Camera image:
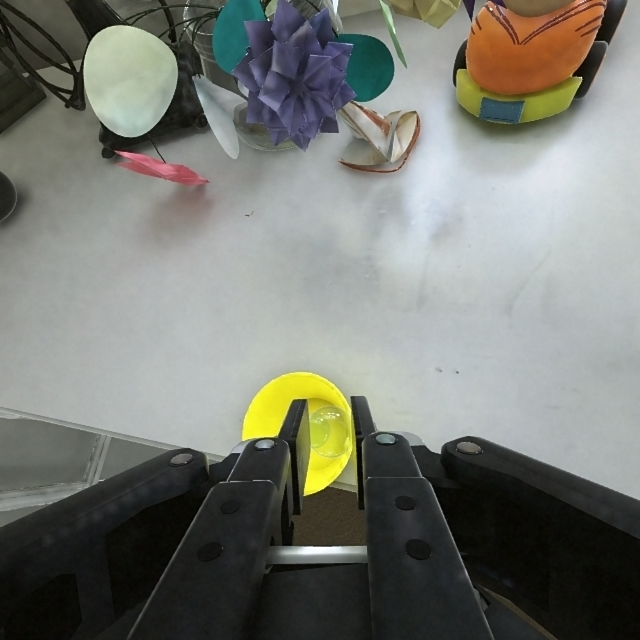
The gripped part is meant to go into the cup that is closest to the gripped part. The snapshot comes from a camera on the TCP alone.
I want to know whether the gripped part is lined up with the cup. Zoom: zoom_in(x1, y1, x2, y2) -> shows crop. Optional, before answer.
zoom_in(160, 260, 540, 640)
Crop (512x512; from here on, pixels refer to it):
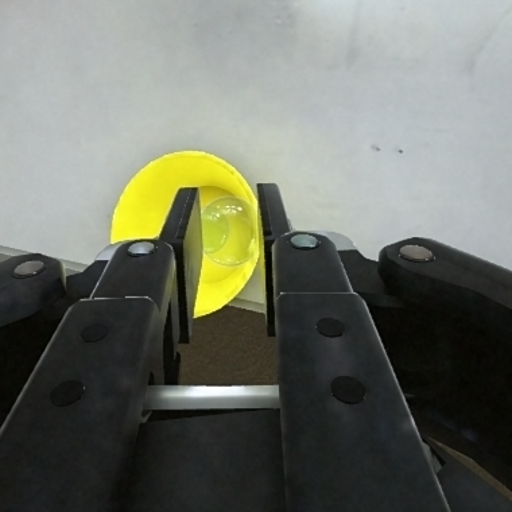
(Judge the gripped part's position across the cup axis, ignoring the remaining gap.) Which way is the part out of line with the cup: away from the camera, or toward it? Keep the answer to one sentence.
It is out of line toward the camera.
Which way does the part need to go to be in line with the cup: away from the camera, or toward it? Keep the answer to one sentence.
It needs to go away from the camera.
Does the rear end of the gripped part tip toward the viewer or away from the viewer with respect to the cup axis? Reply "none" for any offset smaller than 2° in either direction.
toward
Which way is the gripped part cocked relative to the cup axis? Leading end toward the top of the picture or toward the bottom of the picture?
up
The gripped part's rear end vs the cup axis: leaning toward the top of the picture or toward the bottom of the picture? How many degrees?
10° down
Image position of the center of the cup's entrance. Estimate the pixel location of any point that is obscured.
(182, 229)
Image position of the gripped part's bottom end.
(230, 229)
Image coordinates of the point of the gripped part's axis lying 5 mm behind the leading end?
(229, 233)
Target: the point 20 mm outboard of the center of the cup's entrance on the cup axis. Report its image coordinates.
(161, 227)
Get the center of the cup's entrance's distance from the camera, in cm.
17.2 cm
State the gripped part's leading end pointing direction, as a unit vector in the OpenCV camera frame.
[0.06, 0.16, 0.99]
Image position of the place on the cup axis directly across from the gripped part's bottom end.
(148, 225)
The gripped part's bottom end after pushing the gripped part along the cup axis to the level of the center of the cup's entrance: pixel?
(250, 233)
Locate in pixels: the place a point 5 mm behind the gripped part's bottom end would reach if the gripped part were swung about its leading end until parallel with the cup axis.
(226, 229)
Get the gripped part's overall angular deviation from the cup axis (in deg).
17
